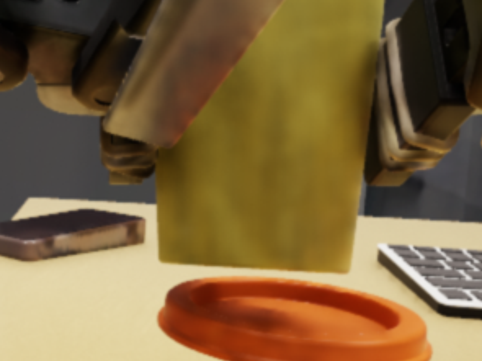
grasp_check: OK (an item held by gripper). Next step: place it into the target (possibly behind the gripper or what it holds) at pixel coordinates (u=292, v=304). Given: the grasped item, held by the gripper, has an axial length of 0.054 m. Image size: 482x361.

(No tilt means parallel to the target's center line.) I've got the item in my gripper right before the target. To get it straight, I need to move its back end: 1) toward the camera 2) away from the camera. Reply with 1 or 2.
1
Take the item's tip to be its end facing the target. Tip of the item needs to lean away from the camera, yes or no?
Yes
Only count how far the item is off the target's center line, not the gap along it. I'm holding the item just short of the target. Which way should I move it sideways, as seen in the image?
Right.
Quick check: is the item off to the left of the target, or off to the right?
It's off to the left.
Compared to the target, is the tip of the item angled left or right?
Right.
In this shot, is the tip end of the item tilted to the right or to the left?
It's tilted to the right.
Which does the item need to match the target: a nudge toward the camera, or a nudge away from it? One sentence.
It needs a nudge away from the camera.
